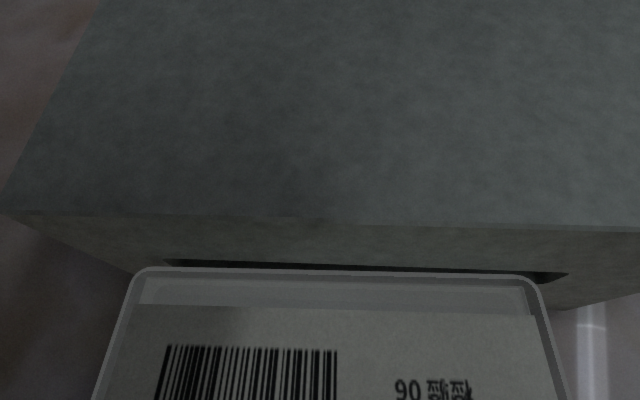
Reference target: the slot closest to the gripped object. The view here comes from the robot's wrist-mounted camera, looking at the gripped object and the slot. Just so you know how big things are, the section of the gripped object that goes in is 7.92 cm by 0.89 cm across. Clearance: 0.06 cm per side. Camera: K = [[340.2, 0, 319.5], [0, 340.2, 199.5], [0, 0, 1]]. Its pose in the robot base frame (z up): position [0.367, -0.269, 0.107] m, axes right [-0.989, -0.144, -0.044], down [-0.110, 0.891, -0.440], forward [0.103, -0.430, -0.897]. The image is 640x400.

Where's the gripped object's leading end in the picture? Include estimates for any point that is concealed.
(330,274)

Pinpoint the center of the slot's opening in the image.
(357,271)

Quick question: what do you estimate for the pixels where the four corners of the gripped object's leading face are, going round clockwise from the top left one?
(139,261), (533,272), (513,286), (159,275)

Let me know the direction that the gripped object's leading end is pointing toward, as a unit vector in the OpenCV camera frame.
[0.04, -0.85, 0.52]

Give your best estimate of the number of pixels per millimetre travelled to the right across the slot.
4.8

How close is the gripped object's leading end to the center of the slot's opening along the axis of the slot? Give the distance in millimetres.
0.9 mm

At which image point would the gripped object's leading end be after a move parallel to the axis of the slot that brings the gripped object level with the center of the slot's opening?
(330,269)

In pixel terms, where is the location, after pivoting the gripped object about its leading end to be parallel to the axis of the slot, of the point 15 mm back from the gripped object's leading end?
(327,353)

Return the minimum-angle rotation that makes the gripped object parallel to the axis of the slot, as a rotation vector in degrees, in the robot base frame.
[-5, 0, 0]

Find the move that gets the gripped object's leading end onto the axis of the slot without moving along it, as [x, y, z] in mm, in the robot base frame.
[-5.5, -0.5, -0.7]

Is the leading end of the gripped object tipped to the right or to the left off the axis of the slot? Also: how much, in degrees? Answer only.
left, 0.5°

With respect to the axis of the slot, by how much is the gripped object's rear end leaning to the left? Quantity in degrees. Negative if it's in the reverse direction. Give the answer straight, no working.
-0.5

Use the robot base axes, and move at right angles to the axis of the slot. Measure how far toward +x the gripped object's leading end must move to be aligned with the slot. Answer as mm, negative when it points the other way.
-5.5

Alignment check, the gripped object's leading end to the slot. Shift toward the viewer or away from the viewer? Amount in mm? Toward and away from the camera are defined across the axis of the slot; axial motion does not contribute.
away, 0.8 mm

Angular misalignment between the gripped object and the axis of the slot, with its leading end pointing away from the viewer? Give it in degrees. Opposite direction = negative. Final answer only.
5.1

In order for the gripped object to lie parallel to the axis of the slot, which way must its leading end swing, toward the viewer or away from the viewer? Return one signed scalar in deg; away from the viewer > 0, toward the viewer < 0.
-5.1

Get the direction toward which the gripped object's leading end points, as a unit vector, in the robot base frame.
[0.10, -0.99, -0.09]

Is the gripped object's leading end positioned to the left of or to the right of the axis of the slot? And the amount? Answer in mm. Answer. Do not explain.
left, 5.6 mm

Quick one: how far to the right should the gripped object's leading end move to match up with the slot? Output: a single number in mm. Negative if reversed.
5.6
